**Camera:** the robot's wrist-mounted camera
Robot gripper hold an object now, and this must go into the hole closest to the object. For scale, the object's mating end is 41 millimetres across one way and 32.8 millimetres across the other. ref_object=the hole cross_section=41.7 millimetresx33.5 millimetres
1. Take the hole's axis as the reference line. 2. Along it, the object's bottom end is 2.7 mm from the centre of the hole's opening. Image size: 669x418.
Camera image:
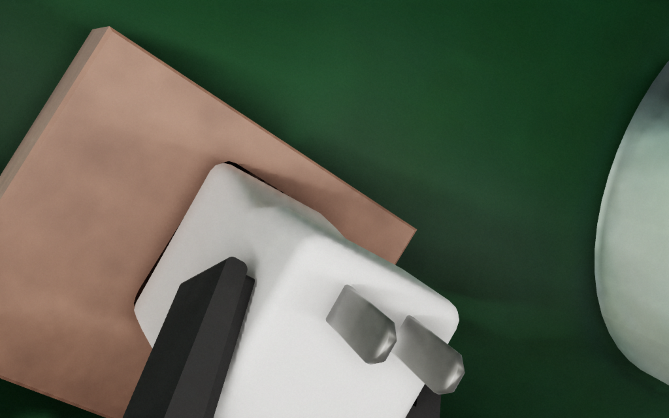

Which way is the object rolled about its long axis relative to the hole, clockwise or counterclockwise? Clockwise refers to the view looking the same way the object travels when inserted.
counterclockwise

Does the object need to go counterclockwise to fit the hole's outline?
No

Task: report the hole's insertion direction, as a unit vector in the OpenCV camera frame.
[-0.39, -0.22, 0.89]

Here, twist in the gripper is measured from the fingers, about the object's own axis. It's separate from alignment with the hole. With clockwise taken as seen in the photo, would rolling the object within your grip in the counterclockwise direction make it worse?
Yes

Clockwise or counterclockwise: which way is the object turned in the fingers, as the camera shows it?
counterclockwise

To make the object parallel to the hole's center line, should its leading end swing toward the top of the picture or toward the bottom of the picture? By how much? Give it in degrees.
down, 1°

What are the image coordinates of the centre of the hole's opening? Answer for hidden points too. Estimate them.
(234, 263)

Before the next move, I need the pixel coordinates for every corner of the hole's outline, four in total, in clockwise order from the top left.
(222, 155), (332, 222), (245, 363), (127, 308)

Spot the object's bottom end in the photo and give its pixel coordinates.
(232, 263)

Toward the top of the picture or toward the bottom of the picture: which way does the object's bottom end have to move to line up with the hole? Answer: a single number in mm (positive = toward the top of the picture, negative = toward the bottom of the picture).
-1.1

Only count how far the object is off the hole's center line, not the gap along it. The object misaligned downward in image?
No

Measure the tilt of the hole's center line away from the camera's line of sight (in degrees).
23°

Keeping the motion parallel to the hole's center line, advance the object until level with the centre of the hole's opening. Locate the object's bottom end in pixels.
(229, 259)

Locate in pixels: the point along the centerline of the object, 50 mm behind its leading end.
(302, 353)

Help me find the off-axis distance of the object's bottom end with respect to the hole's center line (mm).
1.7 mm
